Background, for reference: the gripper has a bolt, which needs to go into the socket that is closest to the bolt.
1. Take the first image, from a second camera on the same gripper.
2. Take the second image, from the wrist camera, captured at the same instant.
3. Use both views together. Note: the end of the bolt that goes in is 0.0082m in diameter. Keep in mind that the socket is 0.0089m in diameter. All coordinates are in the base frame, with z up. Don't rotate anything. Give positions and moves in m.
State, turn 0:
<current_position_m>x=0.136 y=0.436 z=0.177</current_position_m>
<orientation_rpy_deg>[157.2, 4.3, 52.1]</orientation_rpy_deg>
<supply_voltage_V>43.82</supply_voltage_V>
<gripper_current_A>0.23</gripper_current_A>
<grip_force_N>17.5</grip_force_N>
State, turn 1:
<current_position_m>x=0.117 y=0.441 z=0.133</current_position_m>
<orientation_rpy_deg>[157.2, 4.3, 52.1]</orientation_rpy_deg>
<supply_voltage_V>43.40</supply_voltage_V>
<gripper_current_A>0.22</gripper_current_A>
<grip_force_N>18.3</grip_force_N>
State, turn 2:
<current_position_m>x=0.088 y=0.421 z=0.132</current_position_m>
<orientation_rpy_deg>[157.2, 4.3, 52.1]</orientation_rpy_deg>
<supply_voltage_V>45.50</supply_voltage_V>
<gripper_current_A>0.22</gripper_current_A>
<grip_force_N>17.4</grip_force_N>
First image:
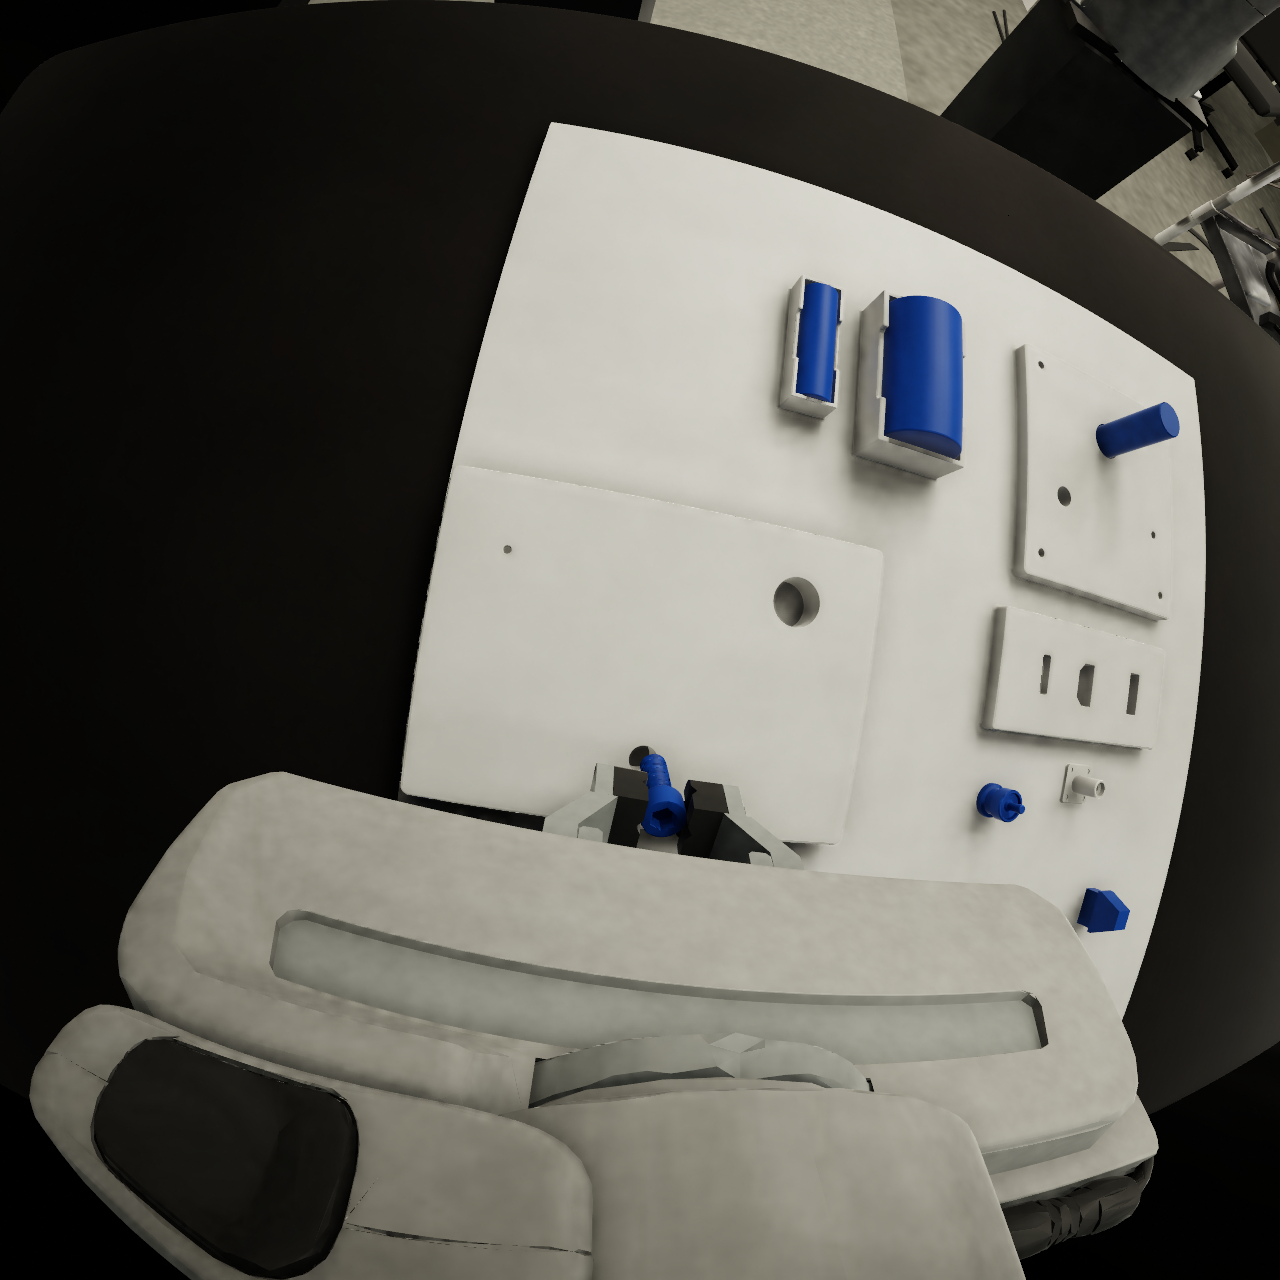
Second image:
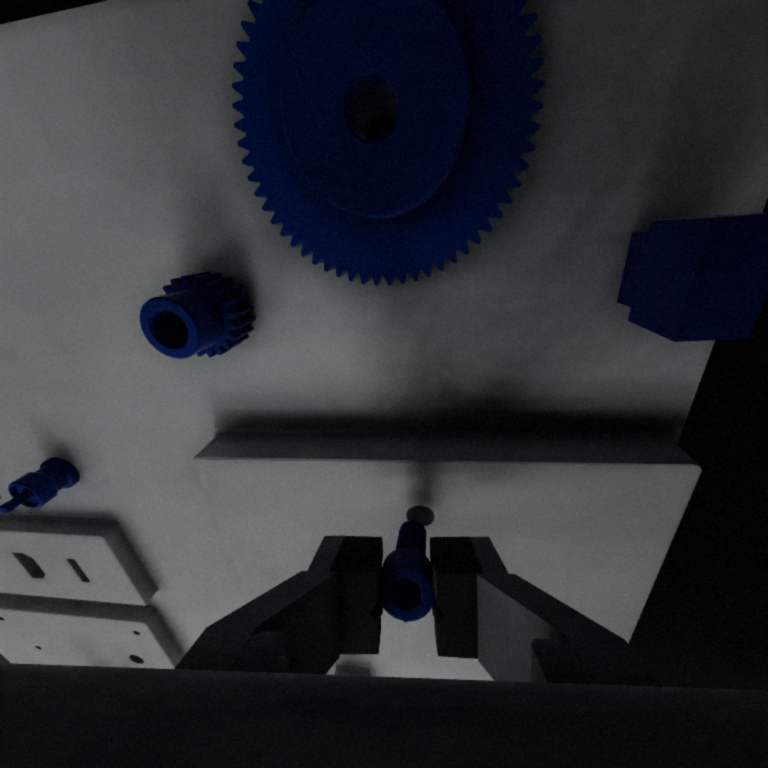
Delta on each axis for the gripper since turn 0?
x=-0.048 y=-0.015 z=-0.045
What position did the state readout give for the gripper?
x=0.088 y=0.421 z=0.132
